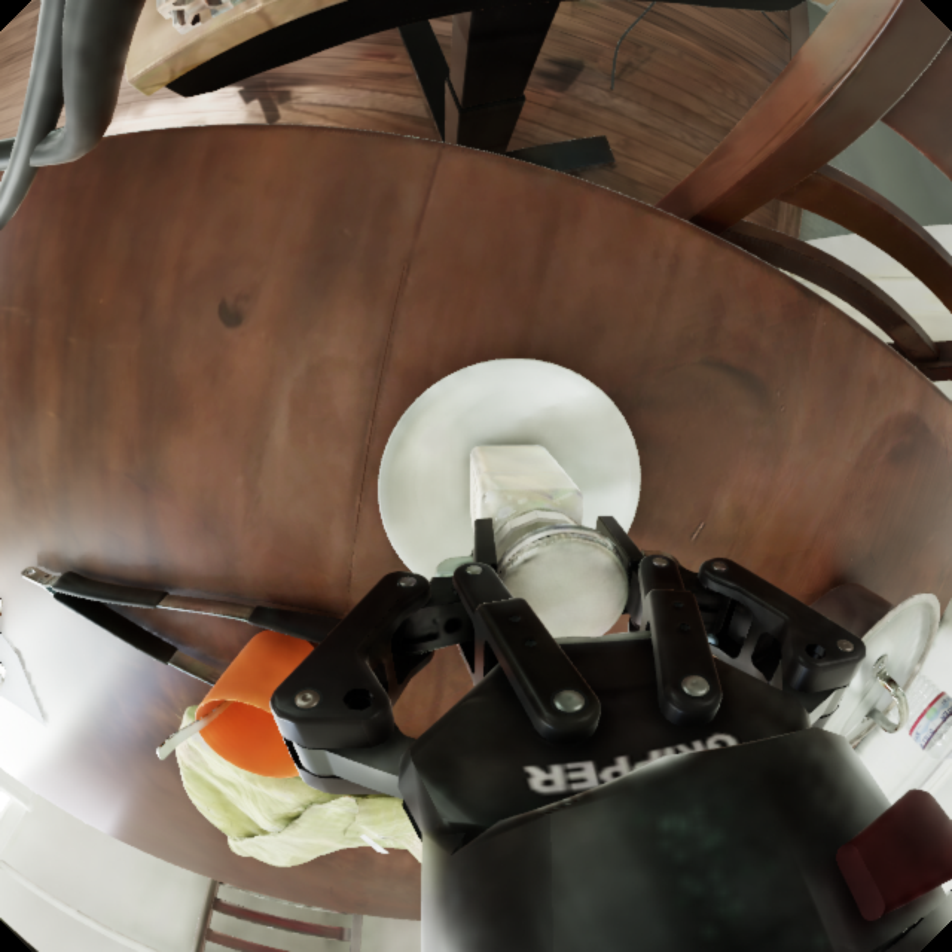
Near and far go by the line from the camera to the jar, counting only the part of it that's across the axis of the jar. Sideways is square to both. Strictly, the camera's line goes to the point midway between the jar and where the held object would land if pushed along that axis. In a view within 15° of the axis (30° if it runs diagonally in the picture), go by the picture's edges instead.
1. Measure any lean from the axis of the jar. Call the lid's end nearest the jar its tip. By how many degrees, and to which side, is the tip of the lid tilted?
3° to the right
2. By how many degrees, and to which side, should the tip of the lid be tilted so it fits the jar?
3° to the left
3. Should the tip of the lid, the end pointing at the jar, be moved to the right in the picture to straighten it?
No
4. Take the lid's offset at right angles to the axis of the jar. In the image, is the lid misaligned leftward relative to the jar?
No
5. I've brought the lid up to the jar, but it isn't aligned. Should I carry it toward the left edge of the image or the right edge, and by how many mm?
The left edge, 3.0 mm
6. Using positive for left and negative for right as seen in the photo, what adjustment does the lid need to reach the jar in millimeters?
+3.0 mm
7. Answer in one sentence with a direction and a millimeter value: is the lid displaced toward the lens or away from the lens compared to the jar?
It is displaced 1.6 mm toward the lens.
